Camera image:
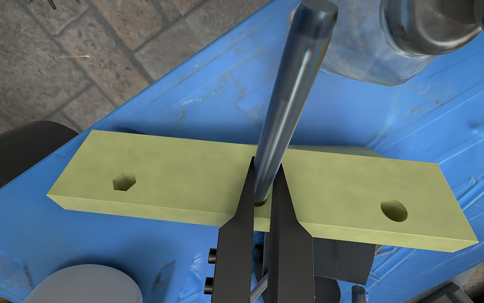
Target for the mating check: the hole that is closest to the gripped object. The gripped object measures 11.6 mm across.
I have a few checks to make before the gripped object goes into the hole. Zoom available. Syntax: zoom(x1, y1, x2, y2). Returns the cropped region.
zoom(210, 140, 310, 240)
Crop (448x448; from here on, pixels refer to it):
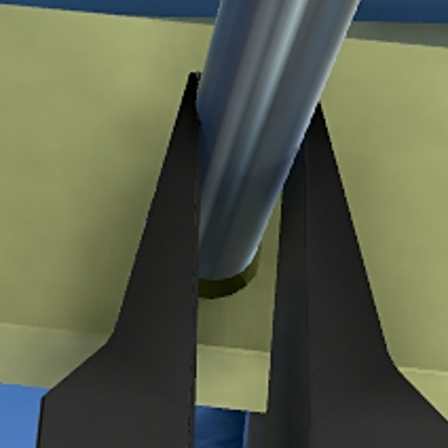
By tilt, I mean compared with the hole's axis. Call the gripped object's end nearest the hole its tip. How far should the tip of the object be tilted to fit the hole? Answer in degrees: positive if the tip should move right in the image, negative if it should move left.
+5°
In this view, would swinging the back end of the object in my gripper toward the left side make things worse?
No
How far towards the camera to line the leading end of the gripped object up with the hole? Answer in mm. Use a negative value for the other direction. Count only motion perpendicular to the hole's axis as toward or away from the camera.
-0.5
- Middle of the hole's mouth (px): (206, 246)
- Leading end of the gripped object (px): (209, 235)
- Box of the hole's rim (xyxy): [150, 197, 262, 299]
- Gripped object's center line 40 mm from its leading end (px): (282, 20)
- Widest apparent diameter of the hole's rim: 113 px
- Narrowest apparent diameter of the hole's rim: 100 px
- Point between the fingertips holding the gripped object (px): (248, 64)
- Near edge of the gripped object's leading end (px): (202, 279)
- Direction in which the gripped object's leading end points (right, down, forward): [-0.11, 0.62, 0.78]
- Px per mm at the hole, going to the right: 8.2
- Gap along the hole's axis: 3.8 mm
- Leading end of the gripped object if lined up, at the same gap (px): (208, 231)
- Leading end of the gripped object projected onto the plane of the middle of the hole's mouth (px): (207, 250)
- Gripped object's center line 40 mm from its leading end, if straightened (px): (245, 16)
